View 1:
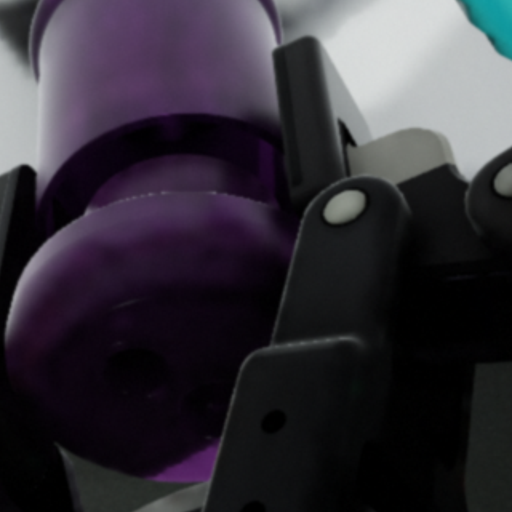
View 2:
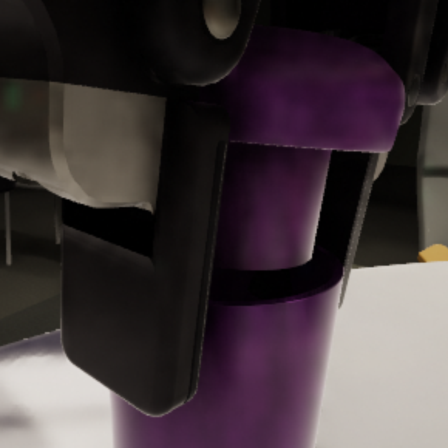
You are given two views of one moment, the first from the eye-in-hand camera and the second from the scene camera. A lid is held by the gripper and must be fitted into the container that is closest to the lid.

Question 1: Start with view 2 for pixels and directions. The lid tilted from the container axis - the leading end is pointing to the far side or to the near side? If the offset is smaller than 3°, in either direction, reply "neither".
neither
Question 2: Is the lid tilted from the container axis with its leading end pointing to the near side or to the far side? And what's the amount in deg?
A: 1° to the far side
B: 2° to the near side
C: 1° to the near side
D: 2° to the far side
B
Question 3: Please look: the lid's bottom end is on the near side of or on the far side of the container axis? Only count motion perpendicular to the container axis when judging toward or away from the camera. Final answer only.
near side
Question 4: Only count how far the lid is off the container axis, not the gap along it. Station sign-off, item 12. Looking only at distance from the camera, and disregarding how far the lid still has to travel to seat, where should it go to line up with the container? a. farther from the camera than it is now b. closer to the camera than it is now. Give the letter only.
a
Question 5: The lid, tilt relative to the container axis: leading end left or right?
left
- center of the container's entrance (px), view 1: [180, 232]
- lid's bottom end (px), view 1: [183, 234]
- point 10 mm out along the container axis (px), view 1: [186, 278]
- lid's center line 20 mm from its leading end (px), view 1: [185, 336]
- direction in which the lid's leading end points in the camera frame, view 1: [-0.02, -0.65, 0.76]
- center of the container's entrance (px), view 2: [221, 255]
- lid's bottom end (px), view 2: [226, 242]
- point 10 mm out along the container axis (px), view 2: [223, 200]
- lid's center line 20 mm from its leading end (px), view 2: [240, 120]
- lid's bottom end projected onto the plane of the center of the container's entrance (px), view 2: [225, 259]
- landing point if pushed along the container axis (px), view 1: [181, 220]
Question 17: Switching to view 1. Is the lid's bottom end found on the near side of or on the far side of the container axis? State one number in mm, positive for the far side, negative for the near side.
-2
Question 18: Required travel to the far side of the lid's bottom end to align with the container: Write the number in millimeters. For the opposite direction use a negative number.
2
